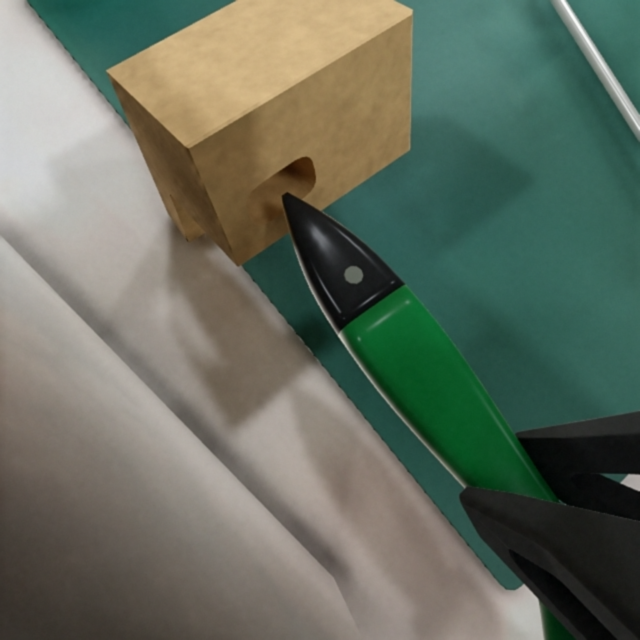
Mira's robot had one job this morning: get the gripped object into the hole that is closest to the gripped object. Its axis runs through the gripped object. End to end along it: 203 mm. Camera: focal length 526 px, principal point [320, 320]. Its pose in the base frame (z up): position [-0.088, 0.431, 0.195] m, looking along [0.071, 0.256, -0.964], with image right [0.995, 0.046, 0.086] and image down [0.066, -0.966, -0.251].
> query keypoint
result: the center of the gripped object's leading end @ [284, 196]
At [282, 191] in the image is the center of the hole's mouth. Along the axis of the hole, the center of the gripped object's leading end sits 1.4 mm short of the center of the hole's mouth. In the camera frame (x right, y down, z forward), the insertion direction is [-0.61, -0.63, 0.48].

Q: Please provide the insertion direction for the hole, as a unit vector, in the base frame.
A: [-0.62, 0.70, -0.36]
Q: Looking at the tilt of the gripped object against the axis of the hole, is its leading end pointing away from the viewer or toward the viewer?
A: toward
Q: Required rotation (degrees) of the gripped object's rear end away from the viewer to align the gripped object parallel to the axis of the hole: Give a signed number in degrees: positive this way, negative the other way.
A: -17.6
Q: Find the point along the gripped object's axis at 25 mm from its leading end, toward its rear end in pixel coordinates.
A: [341, 270]
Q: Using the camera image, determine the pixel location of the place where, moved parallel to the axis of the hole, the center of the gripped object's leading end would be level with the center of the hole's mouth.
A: [281, 193]
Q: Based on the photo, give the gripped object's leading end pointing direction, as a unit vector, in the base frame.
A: [-0.63, 0.78, -0.01]
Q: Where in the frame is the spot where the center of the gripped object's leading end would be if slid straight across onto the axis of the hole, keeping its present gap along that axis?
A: [285, 194]
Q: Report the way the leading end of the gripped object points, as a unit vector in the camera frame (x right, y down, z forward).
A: [-0.59, -0.79, 0.17]
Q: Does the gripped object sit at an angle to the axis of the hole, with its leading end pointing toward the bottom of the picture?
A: no
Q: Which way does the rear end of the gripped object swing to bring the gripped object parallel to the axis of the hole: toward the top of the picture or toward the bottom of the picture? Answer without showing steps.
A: up
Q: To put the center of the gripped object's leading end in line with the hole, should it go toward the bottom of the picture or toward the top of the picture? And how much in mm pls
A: 0.5 mm up
